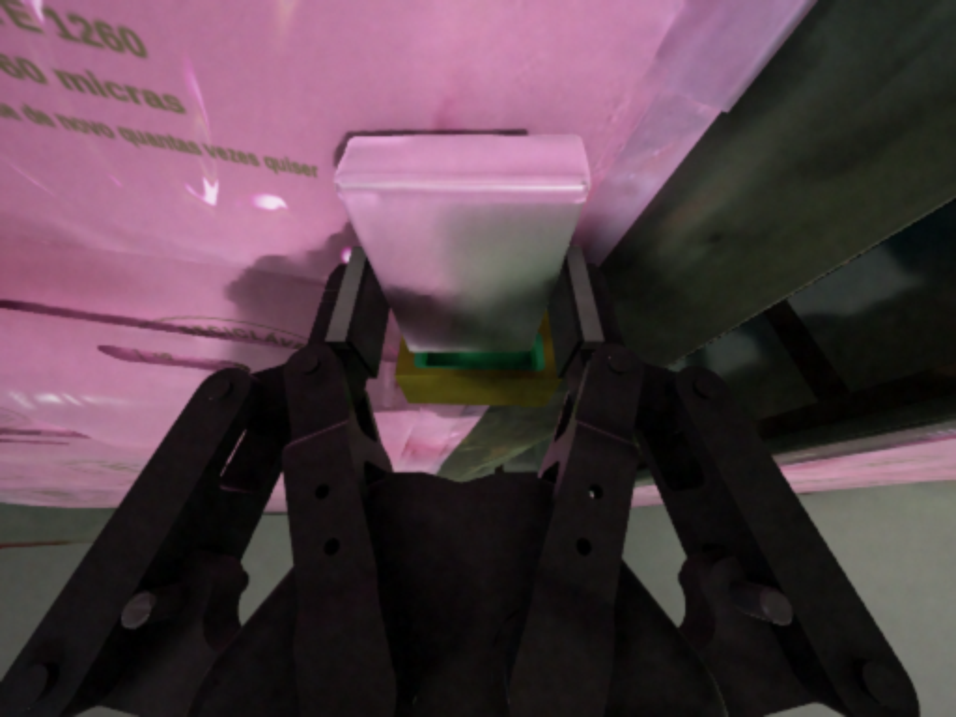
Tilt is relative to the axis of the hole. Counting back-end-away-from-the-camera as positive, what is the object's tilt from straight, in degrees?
-4 degrees
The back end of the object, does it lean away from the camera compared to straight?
No
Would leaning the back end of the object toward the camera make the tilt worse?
Yes
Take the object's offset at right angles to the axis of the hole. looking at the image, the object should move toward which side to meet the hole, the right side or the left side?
the right side
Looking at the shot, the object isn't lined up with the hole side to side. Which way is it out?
Left
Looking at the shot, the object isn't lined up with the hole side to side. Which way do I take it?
Right
